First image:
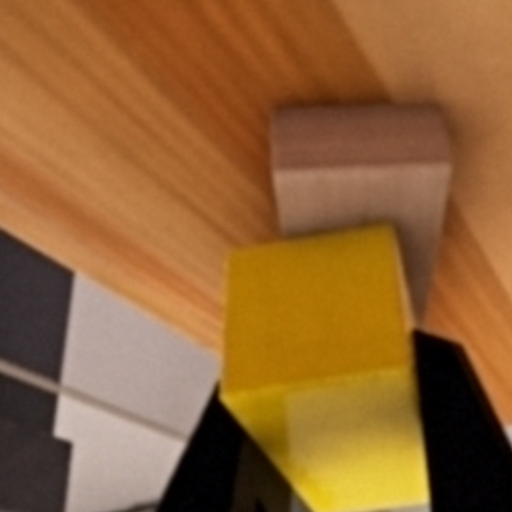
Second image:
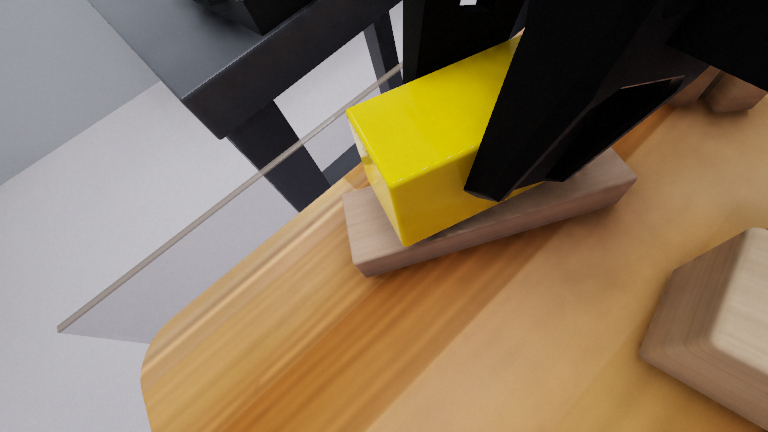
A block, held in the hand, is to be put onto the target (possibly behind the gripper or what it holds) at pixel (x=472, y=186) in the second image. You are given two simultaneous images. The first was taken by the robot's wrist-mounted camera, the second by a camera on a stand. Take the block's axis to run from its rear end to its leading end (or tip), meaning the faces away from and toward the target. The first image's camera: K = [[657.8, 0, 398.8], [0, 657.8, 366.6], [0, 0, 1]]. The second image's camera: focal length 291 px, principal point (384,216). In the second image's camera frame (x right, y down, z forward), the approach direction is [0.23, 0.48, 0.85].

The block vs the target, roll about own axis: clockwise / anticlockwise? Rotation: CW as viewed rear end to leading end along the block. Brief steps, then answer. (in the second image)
Across its leading end, its midline runs from (384,211) to (550,135)
Matched to the target, that would run from (379,197) to (562,147)
So it's rolled about 11° anticlockwise
=> Anticlockwise

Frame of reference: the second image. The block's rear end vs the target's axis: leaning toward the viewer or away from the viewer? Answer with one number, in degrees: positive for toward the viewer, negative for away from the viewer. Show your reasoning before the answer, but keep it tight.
Leading end at (469,172)
30 mm back along its center line: (480,92)
If it were straight, that would be at (472,96)
The difference has a component of 3.8 px away from the viewer
At about 2.86 px/mm, that's 3.8 / 2.86 = 1.3 mm
Its rear end leans asin(1.3 / 30) = 2° that way, so its leading end points toward the viewer
=> -2

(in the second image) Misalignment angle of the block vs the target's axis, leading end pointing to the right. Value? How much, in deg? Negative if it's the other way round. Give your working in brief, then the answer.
Leading end at (469,172)
30 mm back along its center line: (480,92)
If it were straight, that would be at (472,96)
The difference has a component of 7.3 px to the right
At about 4.37 px/mm, that's 7.3 / 4.37 = 1.7 mm
Its rear end leans asin(1.7 / 30) = 3° that way, so its leading end points to the left
=> -3

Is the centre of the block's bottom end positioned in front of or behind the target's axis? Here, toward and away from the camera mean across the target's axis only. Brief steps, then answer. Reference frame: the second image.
The second image: leading end at (469,172), target at (472,186)
The first image: leading end at (345,330), target at (361,317)
Let g be the gap along the axis, d the offset away from the second image's camera, and s the offset to the right in the second image
s ≈ -1.2 mm
In the second image it looks 4.6 mm out along the axis: 0.56 g + 0.83 d + 0.01 s = 4.6
In the first image it looks 2.2 mm out along the axis: 0.86 g - 0.23 d - 0.46 s = 2.2
Solving: g = 2.9 mm, d = 3.6 mm
=> Behind

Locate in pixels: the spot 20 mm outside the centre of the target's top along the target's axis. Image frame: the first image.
(370,402)

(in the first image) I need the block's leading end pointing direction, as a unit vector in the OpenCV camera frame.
[-0.10, -0.86, 0.51]

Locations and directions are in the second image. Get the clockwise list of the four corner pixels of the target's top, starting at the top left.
(339,193), (584,113), (642,178), (351,266)

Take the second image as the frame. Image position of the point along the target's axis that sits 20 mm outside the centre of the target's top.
(475,144)

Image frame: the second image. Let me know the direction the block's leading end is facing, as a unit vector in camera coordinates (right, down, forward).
[0.17, 0.52, 0.84]

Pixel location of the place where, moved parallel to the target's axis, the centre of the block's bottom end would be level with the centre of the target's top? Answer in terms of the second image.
(469,177)

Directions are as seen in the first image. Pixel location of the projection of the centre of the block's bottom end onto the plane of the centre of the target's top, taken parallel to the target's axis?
(344,318)
